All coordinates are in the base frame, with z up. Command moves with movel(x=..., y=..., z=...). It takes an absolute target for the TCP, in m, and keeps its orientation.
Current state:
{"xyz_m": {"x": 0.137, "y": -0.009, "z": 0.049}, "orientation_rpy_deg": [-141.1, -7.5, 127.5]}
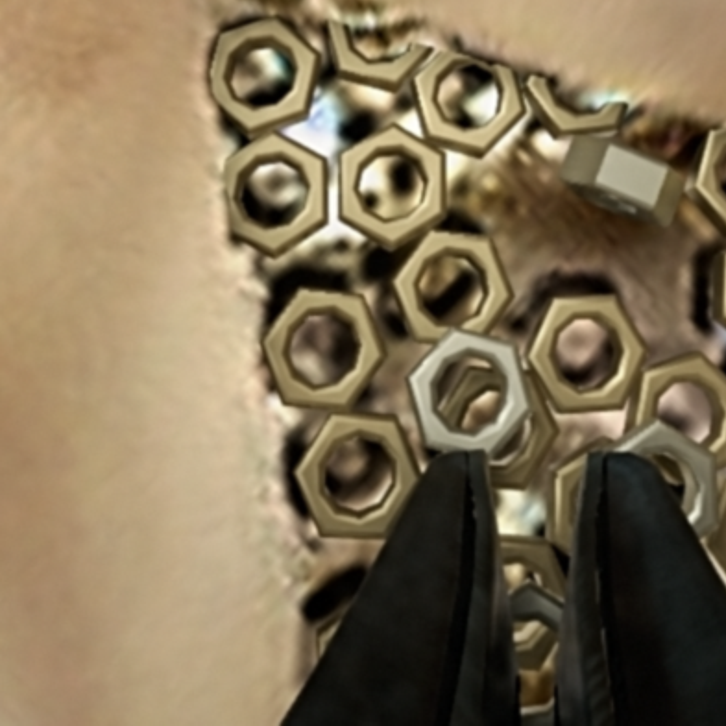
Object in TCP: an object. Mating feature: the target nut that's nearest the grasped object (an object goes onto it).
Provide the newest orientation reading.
[-141.1, -7.5, 127.5]

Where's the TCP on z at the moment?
0.049 m
